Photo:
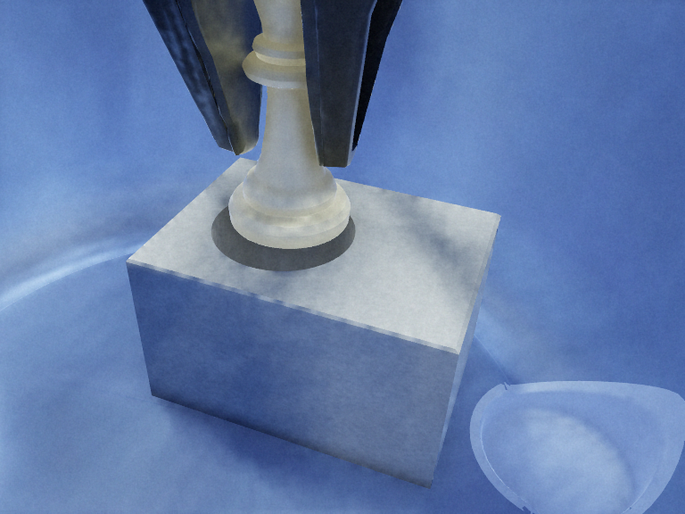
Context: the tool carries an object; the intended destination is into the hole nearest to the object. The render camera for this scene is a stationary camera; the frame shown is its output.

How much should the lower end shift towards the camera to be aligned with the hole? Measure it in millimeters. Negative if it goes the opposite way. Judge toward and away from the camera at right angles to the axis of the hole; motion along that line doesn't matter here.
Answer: 3

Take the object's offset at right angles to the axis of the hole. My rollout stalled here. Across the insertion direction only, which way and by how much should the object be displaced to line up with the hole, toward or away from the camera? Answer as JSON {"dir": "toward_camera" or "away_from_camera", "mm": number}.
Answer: {"dir": "toward_camera", "mm": 3}

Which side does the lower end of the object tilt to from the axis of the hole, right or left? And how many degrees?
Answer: 0°

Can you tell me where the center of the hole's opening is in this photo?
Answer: (284, 227)

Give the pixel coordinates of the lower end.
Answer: (290, 216)

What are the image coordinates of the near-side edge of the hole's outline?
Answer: (284, 271)

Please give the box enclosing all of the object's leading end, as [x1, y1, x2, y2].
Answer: [229, 187, 348, 249]

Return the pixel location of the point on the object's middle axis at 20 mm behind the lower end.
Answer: (290, 130)

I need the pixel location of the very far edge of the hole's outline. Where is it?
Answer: (284, 191)

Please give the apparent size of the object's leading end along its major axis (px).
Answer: 119

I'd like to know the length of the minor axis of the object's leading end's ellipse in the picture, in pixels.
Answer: 62

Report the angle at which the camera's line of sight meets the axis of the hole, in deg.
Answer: 56

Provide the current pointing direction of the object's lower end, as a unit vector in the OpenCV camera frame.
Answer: [-0.05, 0.82, 0.58]

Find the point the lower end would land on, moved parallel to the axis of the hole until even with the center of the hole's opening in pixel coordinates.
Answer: (290, 219)

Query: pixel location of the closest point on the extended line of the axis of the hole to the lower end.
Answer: (284, 223)
